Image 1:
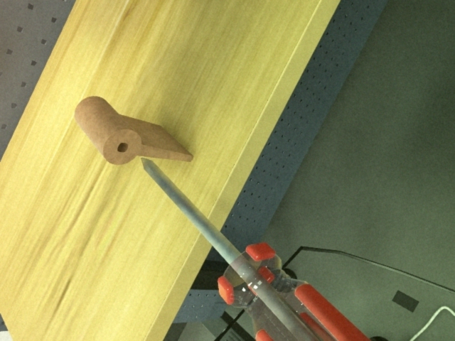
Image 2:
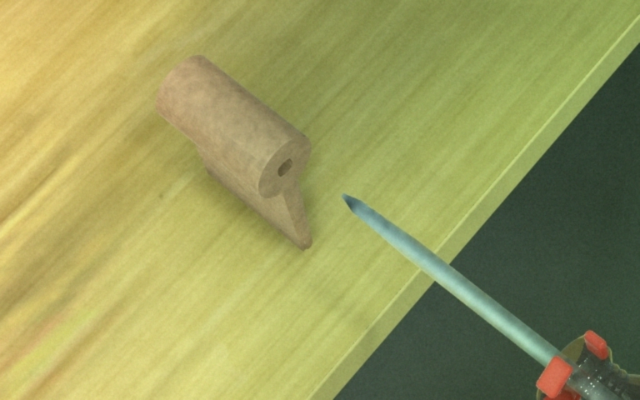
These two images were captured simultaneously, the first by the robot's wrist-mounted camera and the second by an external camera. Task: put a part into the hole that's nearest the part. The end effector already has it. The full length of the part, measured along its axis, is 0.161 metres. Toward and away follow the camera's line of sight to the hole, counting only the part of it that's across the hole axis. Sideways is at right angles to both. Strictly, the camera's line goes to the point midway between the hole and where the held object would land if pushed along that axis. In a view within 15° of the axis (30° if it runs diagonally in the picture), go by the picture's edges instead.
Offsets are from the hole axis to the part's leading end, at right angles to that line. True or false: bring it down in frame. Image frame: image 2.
True

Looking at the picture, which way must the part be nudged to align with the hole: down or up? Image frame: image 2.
Down

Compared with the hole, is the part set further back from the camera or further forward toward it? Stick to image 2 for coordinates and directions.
Further back

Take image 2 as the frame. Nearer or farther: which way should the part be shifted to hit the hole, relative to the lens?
Nearer
